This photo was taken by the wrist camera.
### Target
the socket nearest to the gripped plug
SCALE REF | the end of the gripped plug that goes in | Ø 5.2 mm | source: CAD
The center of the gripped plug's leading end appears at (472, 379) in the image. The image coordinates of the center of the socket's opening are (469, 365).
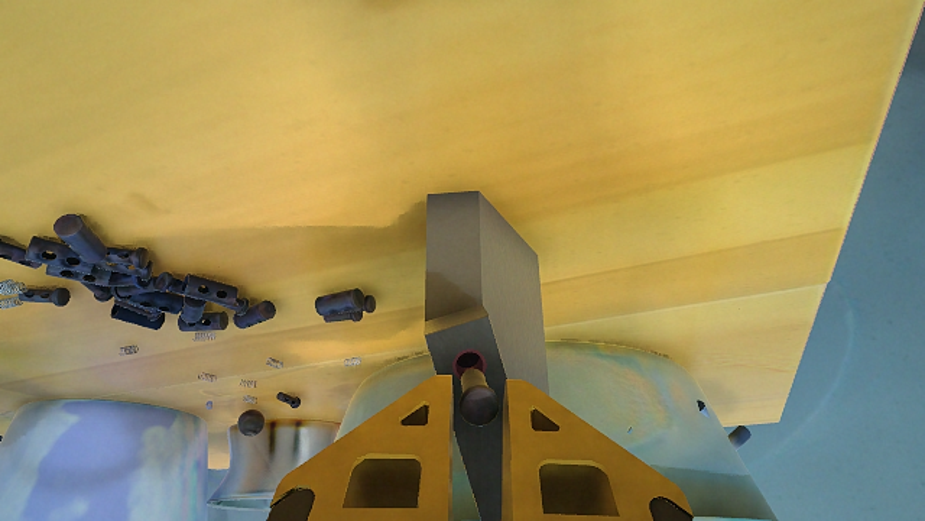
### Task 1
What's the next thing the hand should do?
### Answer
It's lined up and straight, so push it straight in.
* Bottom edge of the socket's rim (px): (469, 379)
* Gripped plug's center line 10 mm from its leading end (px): (476, 395)
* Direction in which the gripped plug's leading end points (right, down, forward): [-0.06, -0.09, 0.99]

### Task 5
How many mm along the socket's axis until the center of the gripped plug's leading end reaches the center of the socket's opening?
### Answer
Unclear when looking along the axis: roughly 3 to 17 mm. A look from the side would help.
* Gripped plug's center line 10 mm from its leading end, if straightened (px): (476, 394)
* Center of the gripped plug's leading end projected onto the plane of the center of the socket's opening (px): (468, 364)
